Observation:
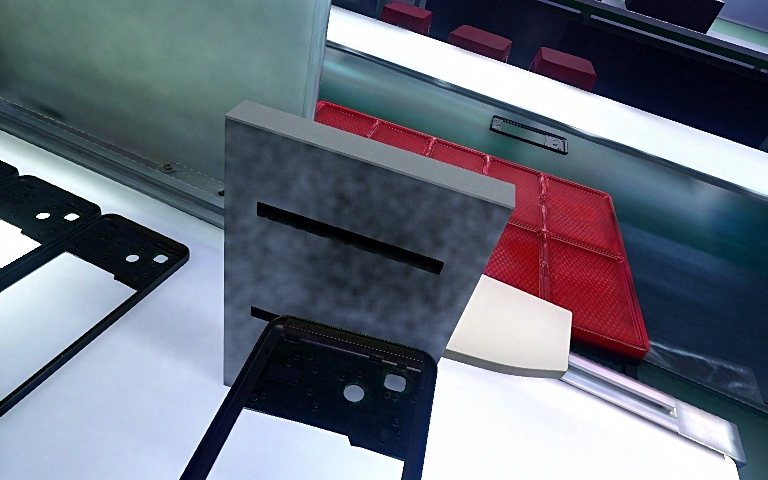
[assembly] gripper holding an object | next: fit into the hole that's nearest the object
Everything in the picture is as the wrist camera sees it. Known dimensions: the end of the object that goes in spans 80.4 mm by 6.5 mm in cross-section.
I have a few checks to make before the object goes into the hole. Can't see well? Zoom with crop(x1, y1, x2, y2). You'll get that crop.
crop(140, 70, 550, 480)
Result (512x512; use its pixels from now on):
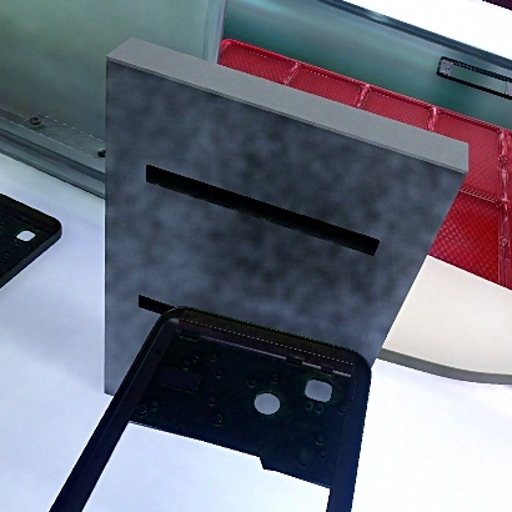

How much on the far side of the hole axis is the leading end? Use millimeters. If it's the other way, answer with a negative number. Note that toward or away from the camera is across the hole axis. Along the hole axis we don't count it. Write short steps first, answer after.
Leading end at (269, 332), hole at (232, 332)
Gap along the axis ≈ 6.8 mm
Pushed straight in, it lands at (273, 319)
Its miss has a component of 27.6 px nearer to the camera
Scale that way ≈ 1.65 px/mm
Offset = 27.6 / 1.65 = 16.7 mm
So: -16.7

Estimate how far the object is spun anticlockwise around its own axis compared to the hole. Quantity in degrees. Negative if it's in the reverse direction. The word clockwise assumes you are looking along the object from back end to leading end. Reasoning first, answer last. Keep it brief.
Across its leading end, its midline runs from (179, 308) to (360, 356)
Matched to the hole, that would run from (180, 303) to (358, 361)
So it's rolled about 5° anticlockwise
So: 5

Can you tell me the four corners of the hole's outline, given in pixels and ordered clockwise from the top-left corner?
(138, 294), (331, 359), (326, 370), (137, 306)
